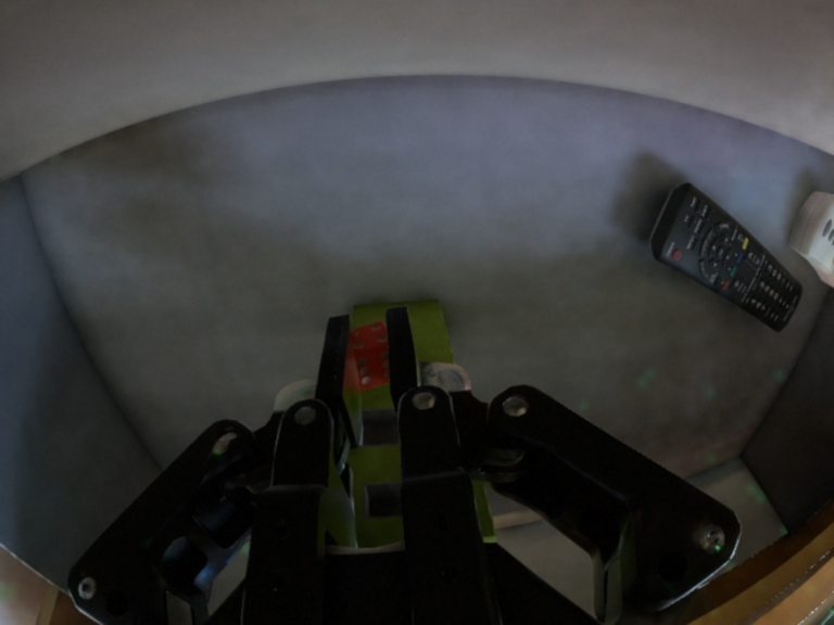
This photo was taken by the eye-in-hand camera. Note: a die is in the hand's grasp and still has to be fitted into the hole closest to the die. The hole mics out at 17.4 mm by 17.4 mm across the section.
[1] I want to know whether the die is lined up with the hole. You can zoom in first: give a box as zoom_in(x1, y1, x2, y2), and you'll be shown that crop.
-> zoom_in(290, 310, 450, 470)
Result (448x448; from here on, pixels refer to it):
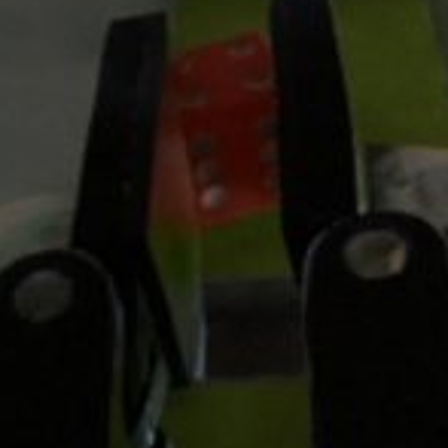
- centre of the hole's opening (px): (259, 325)
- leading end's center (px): (235, 177)
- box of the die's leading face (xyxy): [163, 127, 314, 232]
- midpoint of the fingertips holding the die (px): (233, 71)
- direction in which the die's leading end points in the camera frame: [0.10, 0.86, 0.50]
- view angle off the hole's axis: 42°
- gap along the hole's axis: 26.8 mm
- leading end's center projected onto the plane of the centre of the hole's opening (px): (256, 327)

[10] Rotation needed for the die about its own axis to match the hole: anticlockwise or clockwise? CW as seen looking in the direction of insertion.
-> clockwise

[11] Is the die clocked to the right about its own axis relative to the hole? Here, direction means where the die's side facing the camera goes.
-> yes

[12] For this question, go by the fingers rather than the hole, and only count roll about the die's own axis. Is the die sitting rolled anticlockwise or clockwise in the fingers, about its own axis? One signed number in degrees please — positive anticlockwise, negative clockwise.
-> +15

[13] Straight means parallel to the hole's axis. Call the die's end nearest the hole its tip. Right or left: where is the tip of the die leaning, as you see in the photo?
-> right

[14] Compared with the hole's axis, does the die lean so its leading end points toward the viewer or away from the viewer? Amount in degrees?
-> toward, 3°
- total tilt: 4°
